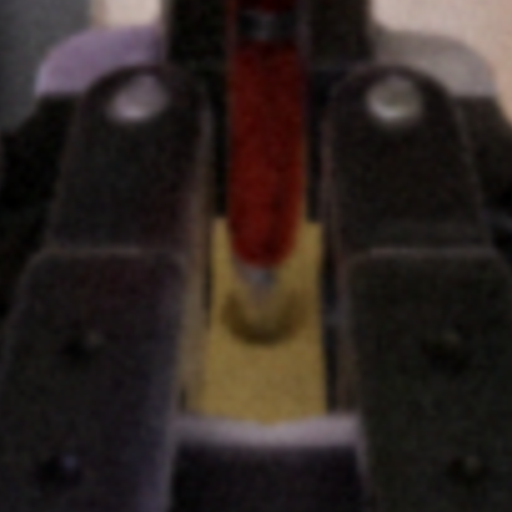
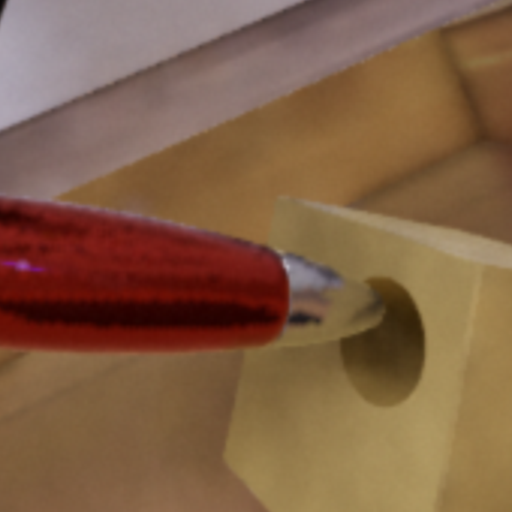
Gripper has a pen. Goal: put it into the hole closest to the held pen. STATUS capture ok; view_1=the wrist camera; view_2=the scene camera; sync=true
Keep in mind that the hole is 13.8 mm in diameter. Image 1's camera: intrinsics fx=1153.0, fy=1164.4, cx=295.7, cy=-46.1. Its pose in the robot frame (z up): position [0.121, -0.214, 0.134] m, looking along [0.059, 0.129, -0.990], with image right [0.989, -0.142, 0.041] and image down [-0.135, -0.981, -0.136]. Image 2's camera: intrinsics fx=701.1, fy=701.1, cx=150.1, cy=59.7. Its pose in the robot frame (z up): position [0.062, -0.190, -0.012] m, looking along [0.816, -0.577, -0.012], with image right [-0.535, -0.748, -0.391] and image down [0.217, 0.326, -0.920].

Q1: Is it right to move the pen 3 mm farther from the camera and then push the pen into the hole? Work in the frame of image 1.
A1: Yes. It's already straight, so go ahead.
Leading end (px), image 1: (262, 323)
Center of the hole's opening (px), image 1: (263, 313)
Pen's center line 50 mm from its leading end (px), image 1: (265, 36)
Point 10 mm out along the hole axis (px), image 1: (265, 263)
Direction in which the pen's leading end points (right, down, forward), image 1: [-0.02, 0.90, 0.43]
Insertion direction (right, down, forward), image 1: [-0.03, 0.89, 0.45]
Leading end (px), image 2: (374, 307)
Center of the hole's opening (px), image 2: (379, 339)
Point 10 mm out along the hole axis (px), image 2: (306, 331)
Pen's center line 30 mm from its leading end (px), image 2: (132, 283)
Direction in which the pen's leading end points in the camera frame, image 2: [0.90, 0.22, 0.39]
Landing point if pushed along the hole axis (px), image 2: (382, 308)
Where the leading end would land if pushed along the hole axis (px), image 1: (262, 329)
